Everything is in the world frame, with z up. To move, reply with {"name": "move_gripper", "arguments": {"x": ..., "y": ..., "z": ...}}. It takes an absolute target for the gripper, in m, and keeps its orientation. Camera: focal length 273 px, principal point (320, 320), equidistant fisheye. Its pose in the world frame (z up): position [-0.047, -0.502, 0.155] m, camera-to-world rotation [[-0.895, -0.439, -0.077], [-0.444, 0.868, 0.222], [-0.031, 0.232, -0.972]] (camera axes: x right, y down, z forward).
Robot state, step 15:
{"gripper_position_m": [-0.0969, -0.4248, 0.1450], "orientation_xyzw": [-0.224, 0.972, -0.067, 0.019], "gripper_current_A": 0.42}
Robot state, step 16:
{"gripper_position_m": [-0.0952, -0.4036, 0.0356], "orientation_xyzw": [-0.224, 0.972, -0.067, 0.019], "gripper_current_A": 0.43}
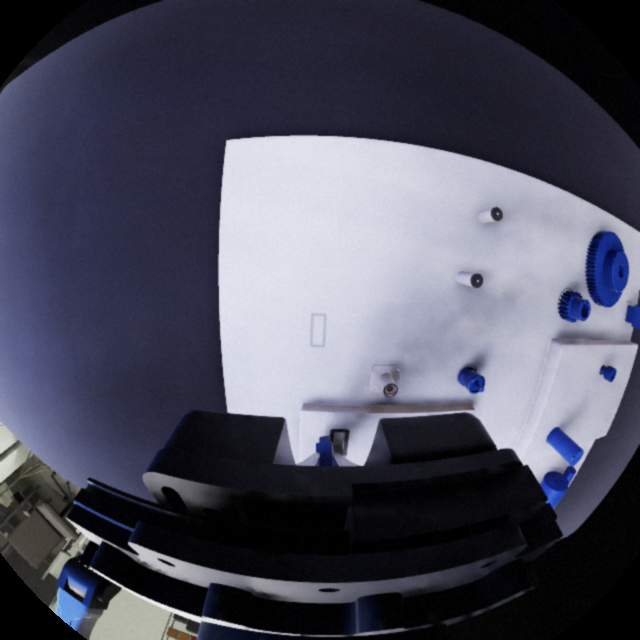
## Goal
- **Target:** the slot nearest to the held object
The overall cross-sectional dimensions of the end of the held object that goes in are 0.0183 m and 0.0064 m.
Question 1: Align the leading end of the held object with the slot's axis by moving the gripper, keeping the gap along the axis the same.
{"name": "move_gripper", "arguments": {"x": -0.1021, "y": -0.4067, "z": 0.0356}}
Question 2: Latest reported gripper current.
0.43 A
